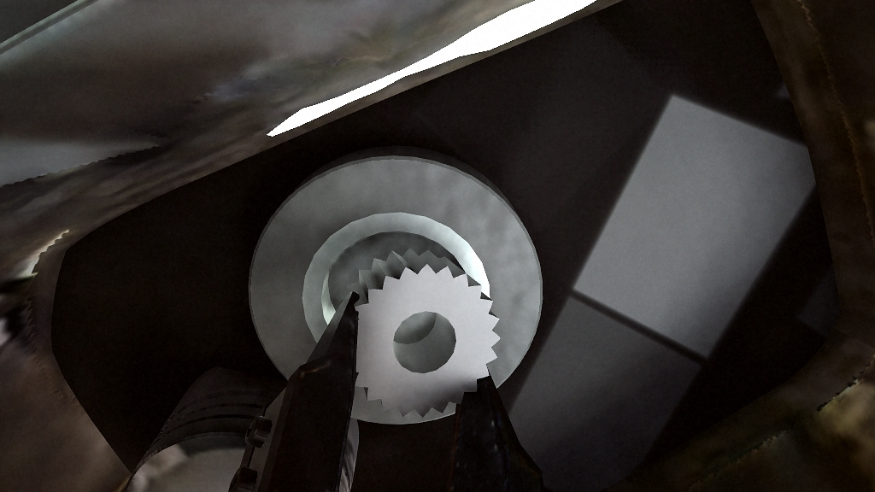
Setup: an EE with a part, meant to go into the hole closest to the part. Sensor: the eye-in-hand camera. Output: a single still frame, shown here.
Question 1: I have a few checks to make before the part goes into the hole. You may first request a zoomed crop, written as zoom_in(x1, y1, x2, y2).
zoom_in(290, 130, 570, 410)
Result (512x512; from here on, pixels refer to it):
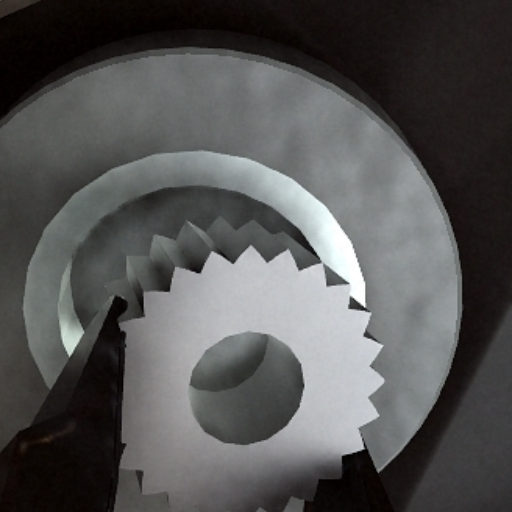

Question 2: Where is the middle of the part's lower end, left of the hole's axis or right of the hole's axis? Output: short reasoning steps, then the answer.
Leading end at (217, 342), hole at (195, 315)
Gap along the axis ≈ 6.9 mm
Pushed straight in, it lands at (218, 322)
Its miss has a component of 22.7 px right
Scale that way ≈ 6.31 px/mm
Offset = 22.7 / 6.31 = 3.6 mm
=> right

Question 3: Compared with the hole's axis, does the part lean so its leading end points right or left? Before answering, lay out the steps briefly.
Leading end at (217, 342)
20 mm back along its center line: (246, 387)
If it were straight, that would be at (214, 409)
The difference has a component of 29.7 px right
At about 7.46 px/mm, that's 29.7 / 7.46 = 4.0 mm
Its tail end leans asin(4.0 / 20) = 12° that way, so its leading end points left
=> left

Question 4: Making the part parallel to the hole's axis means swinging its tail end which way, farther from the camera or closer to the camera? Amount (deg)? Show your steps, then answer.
Leading end at (217, 342)
20 mm back along its center line: (246, 387)
If it were straight, that would be at (214, 409)
The difference has a component of 21.0 px closer to the camera
At about 6.59 px/mm, that's 21.0 / 6.59 = 3.2 mm
Its tail end leans asin(3.2 / 20) = 9° that way, so its leading end points farther from the camera
=> farther, 9 deg

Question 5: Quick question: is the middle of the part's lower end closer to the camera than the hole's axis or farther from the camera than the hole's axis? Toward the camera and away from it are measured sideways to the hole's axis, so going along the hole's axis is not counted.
farther
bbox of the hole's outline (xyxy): [57, 185, 332, 435]
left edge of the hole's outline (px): (57, 307)
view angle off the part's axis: 21 deg
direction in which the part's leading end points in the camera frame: [-0.24, -0.18, 0.95]
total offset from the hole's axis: 3.7 mm
